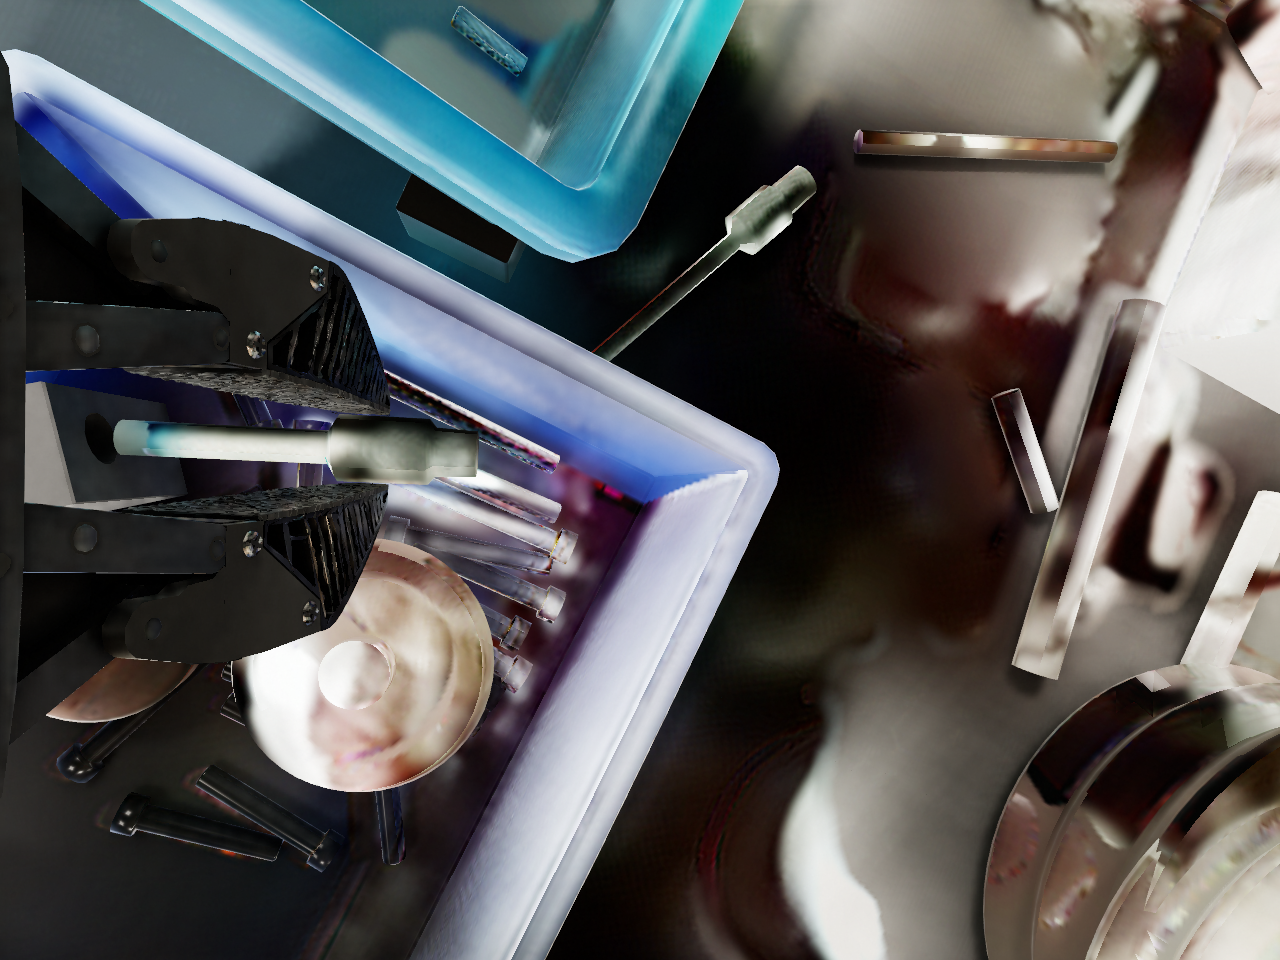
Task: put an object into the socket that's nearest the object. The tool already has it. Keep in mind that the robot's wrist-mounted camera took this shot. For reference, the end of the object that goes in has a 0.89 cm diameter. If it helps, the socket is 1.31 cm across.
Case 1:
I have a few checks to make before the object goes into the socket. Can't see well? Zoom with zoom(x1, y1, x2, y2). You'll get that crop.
zoom(30, 290, 270, 530)
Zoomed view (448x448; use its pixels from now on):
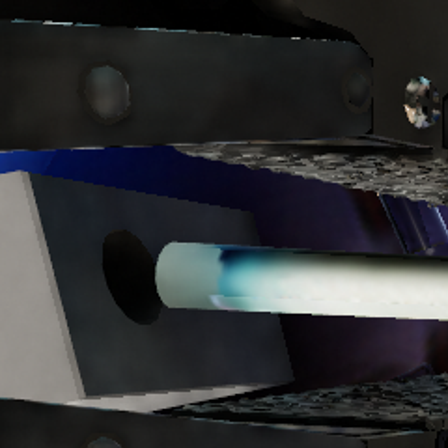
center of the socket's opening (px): (133,277)
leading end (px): (173,275)
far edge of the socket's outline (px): (158,272)
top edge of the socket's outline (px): (116,228)
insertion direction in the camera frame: [-0.96, 0.22, -0.15]
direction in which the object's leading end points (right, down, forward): [-0.99, -0.04, -0.16]
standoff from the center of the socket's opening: 4 mm
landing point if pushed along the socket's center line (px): (143,280)
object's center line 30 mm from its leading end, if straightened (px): (404,230)
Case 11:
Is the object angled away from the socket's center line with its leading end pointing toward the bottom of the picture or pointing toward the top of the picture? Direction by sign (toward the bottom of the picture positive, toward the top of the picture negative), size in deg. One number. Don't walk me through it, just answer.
-15
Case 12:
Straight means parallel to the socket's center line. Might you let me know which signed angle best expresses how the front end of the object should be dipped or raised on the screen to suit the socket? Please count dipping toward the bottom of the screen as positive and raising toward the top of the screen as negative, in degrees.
+15°
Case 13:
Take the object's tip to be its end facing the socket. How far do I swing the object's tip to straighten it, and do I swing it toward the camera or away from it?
2°, toward the camera
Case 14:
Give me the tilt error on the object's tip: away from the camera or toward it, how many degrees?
Away from the camera, 2°
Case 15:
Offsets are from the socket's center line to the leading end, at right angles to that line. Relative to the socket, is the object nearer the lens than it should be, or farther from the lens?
Farther
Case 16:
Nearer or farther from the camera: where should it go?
nearer
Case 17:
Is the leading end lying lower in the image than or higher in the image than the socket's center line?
lower
